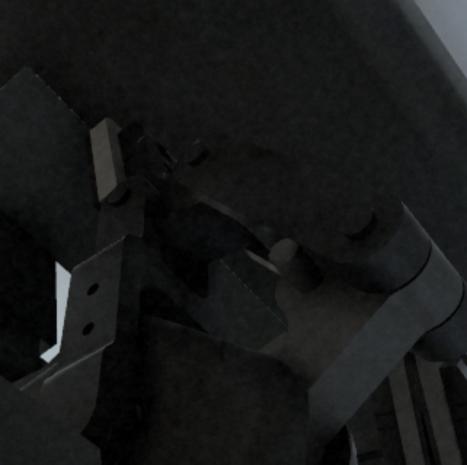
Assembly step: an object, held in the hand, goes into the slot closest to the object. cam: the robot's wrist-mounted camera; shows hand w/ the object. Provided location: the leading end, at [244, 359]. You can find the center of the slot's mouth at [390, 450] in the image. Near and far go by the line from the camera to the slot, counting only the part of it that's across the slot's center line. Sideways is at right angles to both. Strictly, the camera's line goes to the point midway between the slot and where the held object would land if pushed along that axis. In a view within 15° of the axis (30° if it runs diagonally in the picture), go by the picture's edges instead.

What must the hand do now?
Roll the object 20.3° clockwise, as seen from its back end. Shift the object 12 mm up in the image and 6 mm away from the camera. Then guide it straight in.
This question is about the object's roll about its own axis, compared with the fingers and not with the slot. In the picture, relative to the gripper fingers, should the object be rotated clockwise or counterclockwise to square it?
It should be rotated clockwise.
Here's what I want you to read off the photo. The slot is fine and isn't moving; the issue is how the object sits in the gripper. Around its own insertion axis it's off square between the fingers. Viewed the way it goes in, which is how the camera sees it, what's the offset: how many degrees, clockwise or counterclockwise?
2.0 degrees counterclockwise
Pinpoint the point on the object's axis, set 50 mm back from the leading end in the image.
[135, 256]
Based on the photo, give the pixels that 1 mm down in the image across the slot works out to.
2.9
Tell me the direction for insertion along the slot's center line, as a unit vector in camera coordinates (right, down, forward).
[0.64, 0.63, 0.43]
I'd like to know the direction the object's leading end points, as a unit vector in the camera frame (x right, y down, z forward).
[0.65, 0.62, 0.44]
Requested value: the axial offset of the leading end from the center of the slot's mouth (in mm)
76 mm
